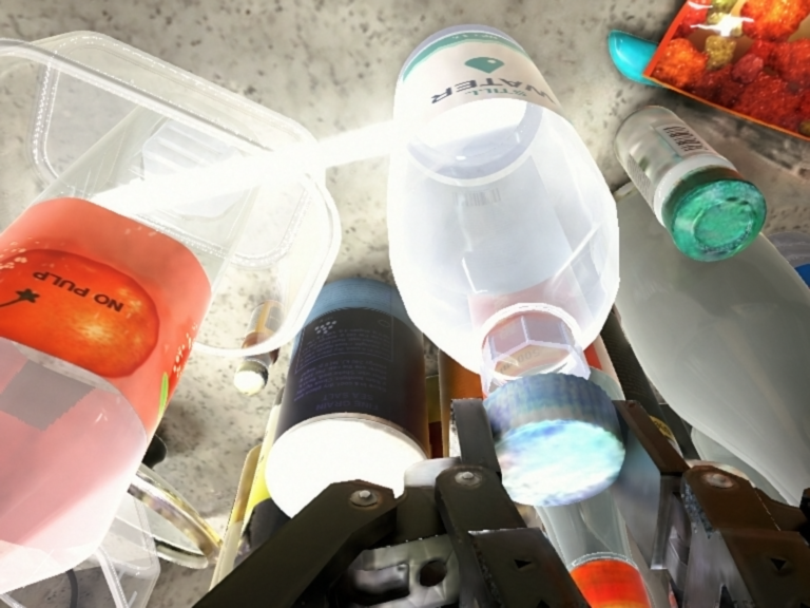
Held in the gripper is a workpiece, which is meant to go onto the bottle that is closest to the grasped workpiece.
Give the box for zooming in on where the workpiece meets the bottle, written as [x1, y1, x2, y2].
[450, 320, 650, 520]
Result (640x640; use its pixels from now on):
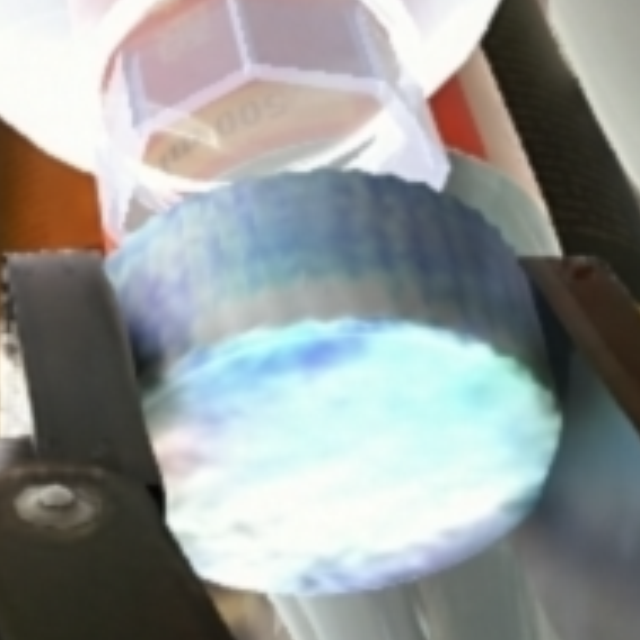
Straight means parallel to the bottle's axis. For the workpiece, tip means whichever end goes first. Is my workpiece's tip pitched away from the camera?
No.
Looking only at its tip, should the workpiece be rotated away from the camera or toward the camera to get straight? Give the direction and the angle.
Away from the camera, 7°
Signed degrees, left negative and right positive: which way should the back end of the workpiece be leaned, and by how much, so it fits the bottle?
+3°
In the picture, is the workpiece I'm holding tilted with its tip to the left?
No
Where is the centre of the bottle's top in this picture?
(275, 198)
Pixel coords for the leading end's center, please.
(300, 315)
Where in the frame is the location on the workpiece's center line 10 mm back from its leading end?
(320, 423)
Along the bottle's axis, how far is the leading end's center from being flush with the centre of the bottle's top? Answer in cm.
1.38 cm
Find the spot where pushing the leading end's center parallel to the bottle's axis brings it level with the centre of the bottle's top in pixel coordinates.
(271, 198)
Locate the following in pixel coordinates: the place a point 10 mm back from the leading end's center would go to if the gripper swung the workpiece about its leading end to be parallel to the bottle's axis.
(324, 411)
